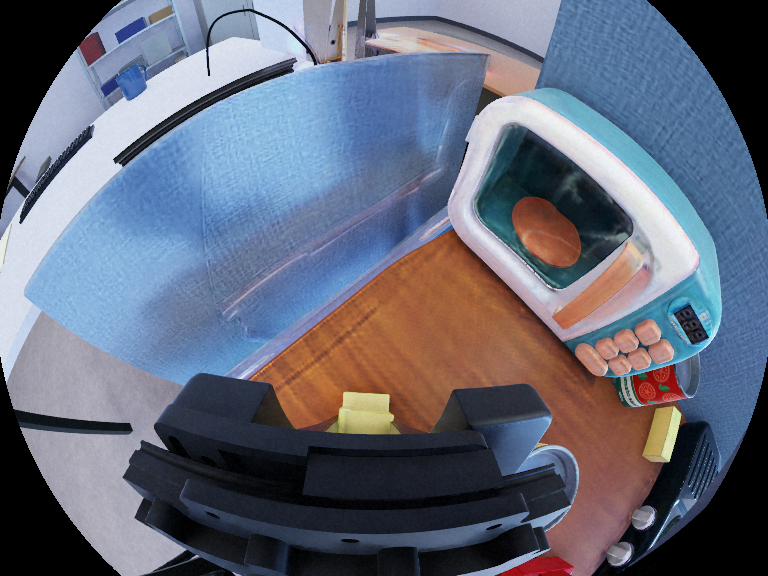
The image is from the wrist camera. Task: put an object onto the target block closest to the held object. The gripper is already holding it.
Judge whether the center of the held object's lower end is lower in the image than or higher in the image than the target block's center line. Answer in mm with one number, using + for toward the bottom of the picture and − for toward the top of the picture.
+11.1
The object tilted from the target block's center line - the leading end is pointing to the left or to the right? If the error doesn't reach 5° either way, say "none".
none
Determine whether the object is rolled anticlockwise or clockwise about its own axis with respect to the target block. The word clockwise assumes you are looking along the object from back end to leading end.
Clockwise
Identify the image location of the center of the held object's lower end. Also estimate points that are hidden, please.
[363, 432]
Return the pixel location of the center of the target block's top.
[365, 415]
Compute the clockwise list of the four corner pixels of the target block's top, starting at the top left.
[343, 391], [389, 393], [387, 437], [340, 435]
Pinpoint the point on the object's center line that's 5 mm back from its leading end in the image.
[363, 433]
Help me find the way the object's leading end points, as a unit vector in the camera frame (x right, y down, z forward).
[-0.07, 0.39, 0.92]
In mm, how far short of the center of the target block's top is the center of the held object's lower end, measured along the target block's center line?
Hard to tell when looking along the axis: roughly 0 to 4 mm. A side view would settle it.
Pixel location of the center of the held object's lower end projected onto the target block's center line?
[365, 415]
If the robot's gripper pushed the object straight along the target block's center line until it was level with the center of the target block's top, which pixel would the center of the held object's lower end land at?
[364, 431]
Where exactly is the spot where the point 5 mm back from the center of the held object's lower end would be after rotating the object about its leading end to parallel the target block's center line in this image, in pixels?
[363, 433]
